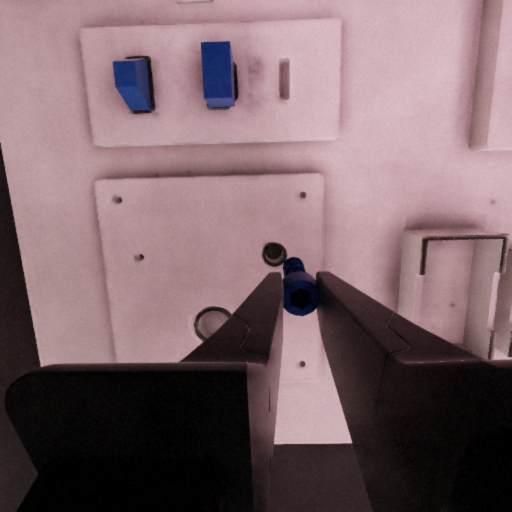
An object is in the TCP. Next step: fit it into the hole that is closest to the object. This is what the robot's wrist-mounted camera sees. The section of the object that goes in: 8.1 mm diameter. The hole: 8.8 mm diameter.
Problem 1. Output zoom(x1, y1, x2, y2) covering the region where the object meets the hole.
zoom(220, 210, 320, 310)
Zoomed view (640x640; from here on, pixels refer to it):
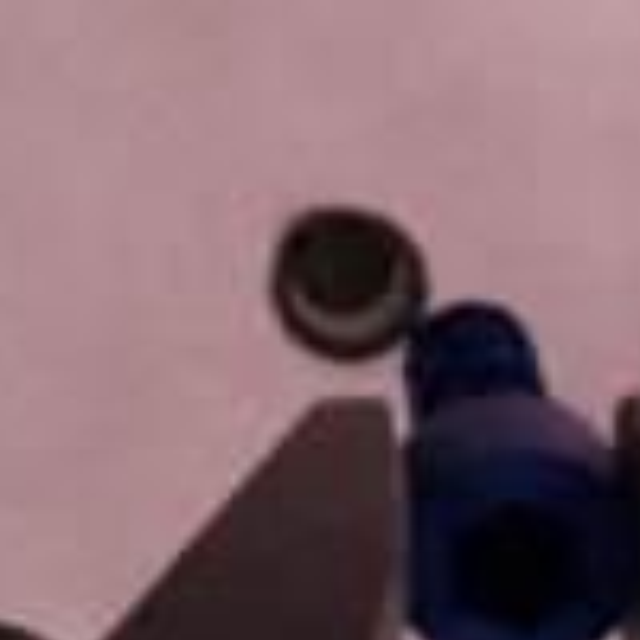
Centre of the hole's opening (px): [346, 285]
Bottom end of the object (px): [468, 359]
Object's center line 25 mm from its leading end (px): [510, 541]
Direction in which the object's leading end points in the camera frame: [0.02, -0.34, 0.94]
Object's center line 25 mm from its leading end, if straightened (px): [517, 477]
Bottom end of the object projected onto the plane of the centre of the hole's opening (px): [424, 255]

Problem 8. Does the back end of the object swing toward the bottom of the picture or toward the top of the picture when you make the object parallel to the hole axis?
Up

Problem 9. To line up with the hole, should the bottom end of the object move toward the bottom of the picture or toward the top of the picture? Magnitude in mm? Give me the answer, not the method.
Down, 2 mm

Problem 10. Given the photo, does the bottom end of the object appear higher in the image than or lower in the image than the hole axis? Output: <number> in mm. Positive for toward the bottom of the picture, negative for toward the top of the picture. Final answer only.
-2
